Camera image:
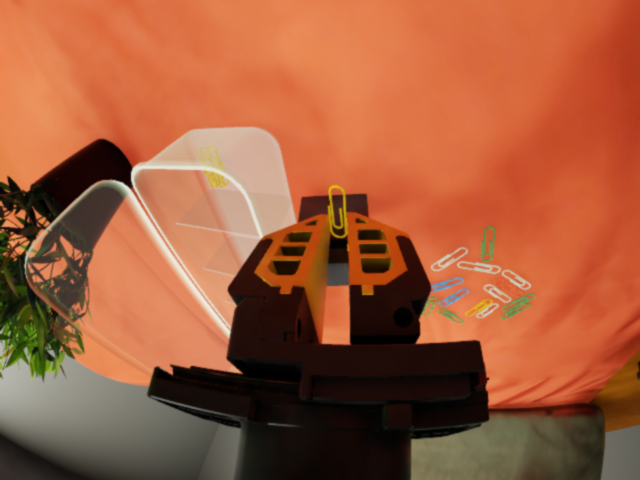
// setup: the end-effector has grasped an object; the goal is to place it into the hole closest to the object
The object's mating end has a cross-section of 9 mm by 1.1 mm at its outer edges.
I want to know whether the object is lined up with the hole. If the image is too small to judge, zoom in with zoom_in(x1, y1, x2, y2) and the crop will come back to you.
zoom_in(300, 170, 400, 270)
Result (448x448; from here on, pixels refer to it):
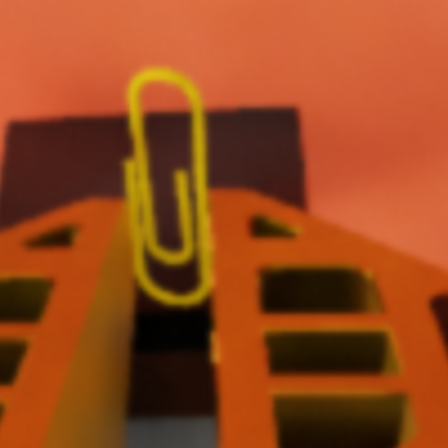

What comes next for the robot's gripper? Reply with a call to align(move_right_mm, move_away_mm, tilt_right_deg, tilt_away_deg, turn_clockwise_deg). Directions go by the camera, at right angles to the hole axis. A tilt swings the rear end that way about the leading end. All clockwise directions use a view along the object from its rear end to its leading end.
align(-0.1, -0.8, 0, 1, -15)

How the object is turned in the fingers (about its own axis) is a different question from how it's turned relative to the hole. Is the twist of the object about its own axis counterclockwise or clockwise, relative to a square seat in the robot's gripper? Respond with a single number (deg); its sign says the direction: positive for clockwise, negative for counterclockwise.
+13

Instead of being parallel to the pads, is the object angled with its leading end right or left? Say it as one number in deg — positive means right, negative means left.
+1
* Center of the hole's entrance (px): (177, 331)
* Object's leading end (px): (175, 303)
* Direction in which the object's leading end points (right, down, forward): [0.11, 0.66, 0.75]

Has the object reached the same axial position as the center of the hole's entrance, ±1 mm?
No
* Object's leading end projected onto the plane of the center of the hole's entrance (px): (177, 326)
